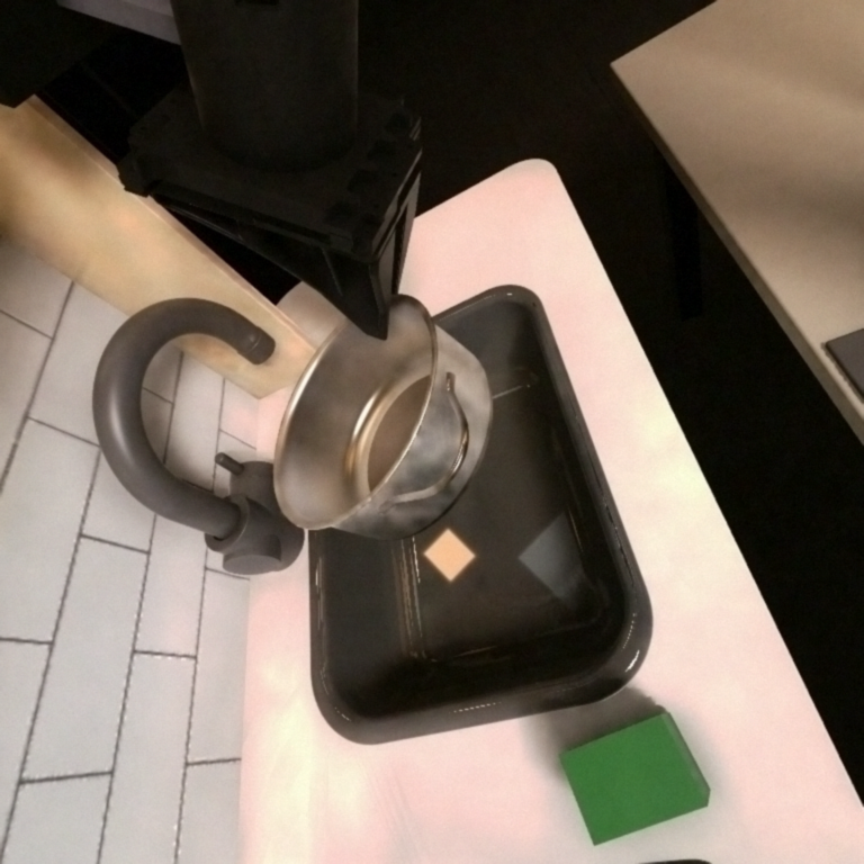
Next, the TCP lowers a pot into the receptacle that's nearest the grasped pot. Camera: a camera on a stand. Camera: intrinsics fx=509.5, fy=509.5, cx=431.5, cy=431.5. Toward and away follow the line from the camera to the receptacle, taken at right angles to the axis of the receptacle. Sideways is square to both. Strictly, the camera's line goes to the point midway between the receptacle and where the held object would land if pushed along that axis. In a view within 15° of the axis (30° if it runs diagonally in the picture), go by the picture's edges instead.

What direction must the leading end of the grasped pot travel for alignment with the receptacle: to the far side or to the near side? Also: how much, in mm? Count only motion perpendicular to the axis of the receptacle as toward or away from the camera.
near side, 10.1 mm
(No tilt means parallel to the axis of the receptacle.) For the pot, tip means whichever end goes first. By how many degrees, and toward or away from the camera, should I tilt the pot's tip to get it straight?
13 degrees, away from the camera.
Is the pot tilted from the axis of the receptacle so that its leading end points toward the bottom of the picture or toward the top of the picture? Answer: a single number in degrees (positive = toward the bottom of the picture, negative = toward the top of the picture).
-10
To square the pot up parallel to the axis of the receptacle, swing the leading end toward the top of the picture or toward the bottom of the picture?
down
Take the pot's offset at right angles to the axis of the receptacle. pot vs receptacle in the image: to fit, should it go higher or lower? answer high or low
low
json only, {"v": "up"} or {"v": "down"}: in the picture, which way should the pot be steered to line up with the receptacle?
{"v": "down"}
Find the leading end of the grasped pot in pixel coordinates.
[418, 442]
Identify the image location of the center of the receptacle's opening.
[434, 481]
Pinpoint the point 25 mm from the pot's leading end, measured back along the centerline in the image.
[384, 425]
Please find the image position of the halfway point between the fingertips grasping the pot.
[378, 331]
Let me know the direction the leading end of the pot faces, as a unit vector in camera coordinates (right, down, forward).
[0.68, 0.37, 0.63]
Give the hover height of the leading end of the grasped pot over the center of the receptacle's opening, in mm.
21.1 mm
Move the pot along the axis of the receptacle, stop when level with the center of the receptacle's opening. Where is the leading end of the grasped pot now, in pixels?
[435, 457]
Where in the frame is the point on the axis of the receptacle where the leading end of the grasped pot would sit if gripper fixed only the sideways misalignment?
[417, 467]
